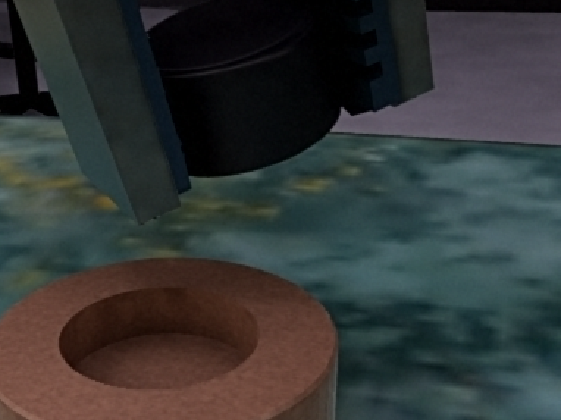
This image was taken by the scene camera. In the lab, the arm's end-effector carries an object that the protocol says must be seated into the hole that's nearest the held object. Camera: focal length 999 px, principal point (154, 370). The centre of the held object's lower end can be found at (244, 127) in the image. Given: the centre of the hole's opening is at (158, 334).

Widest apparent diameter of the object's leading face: 195 px
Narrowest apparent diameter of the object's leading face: 85 px
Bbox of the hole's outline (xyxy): [59, 287, 259, 389]
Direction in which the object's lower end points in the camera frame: [0.27, 0.75, 0.60]
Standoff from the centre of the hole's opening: 27.7 mm
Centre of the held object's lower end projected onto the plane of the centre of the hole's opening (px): (246, 308)
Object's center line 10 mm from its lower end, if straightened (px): (244, 52)
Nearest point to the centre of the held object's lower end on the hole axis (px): (146, 149)

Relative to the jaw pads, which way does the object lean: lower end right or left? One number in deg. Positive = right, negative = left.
0

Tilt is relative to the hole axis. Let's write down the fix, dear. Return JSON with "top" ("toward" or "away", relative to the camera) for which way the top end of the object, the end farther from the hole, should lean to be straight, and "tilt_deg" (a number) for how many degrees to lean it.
{"top": "away", "tilt_deg": 7}

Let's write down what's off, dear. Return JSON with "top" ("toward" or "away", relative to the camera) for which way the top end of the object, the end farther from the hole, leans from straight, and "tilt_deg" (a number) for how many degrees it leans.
{"top": "toward", "tilt_deg": 7}

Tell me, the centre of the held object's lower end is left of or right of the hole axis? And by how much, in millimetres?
Right, 13.0 mm

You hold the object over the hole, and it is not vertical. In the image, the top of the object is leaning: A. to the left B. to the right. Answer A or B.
A

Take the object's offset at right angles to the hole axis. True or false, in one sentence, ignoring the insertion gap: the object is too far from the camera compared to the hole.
True, it is too far from the camera.
